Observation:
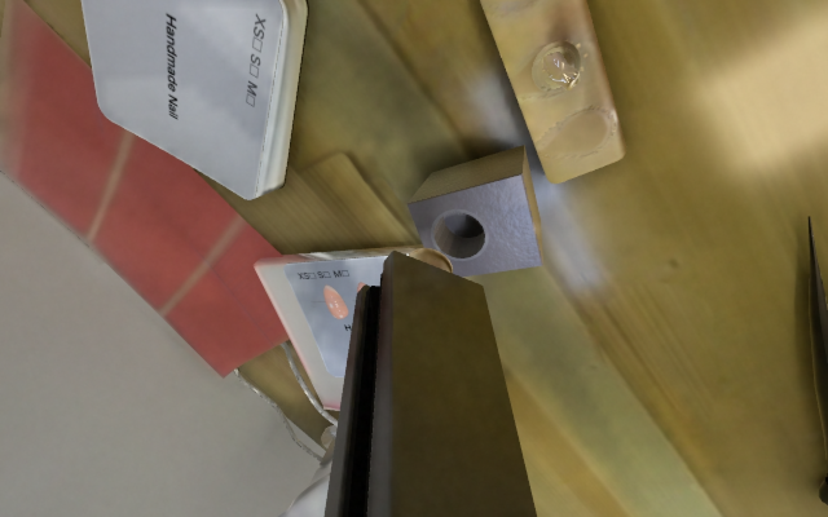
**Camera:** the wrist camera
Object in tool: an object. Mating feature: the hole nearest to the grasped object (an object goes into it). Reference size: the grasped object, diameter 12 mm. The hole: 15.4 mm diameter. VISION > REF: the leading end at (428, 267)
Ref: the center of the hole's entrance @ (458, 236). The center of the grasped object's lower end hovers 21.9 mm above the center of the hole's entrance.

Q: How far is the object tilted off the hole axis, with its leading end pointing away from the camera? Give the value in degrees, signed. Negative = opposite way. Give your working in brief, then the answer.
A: Leading end at (428, 267)
10 mm back along its center line: (417, 295)
If it were straight, that would be at (417, 292)
The difference has a component of 2.9 px away from the camera
At about 3.39 px/mm, that's 2.9 / 3.39 = 0.9 mm
Its tail end leans asin(0.9 / 10) = 5° that way, so its leading end points toward the camera
Answer: -5
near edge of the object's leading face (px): (436, 249)
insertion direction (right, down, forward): [0.29, -0.51, 0.81]
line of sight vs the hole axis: 29 degrees
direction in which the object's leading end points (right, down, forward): [0.28, -0.59, 0.76]
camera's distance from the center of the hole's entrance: 9.9 cm
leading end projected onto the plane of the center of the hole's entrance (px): (447, 228)
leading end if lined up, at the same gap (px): (443, 277)
